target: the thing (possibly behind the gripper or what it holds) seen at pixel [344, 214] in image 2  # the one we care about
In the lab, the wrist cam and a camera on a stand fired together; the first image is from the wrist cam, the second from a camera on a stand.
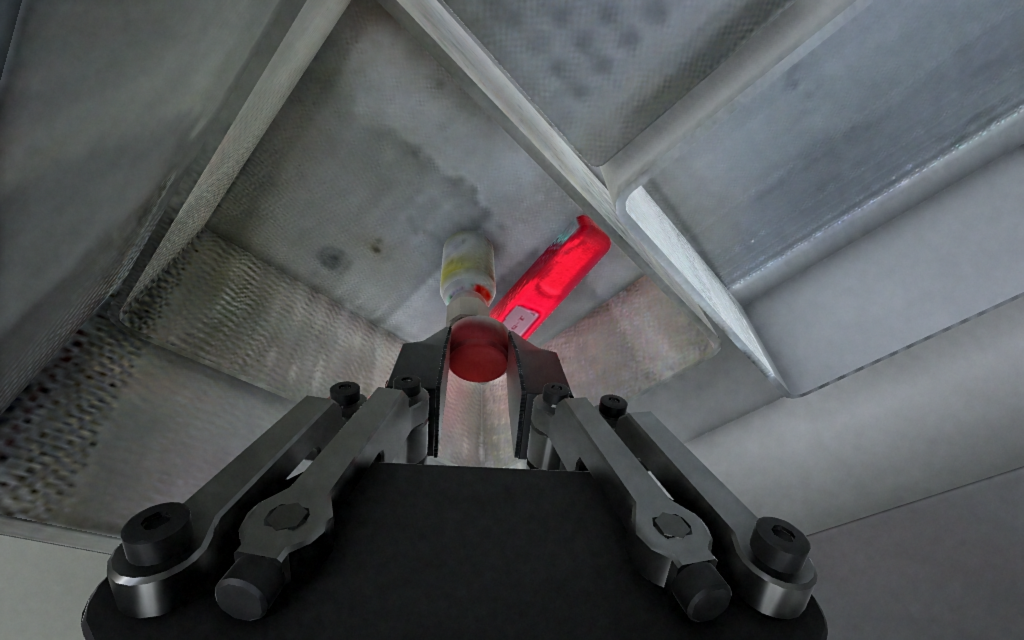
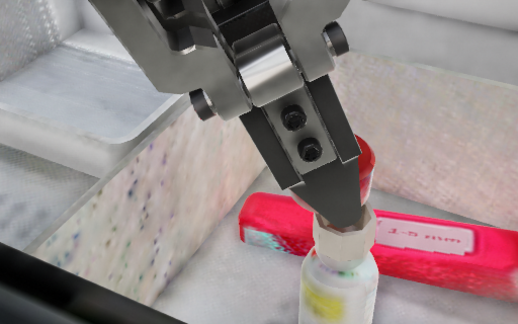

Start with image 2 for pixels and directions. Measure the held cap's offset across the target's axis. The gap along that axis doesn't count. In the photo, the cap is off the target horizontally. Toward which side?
The left side

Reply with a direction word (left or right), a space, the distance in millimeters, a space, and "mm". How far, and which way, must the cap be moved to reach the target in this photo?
right 5.1 mm

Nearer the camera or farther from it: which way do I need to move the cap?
Nearer the camera.

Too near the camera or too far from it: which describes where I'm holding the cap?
Too far from it.

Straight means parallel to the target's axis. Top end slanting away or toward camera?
toward

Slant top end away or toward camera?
away

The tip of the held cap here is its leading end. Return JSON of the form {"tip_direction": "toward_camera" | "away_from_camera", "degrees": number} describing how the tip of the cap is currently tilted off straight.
{"tip_direction": "away_from_camera", "degrees": 4}

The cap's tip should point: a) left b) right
b

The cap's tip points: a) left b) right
a

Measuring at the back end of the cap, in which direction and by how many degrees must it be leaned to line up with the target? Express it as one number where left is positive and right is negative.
+2°
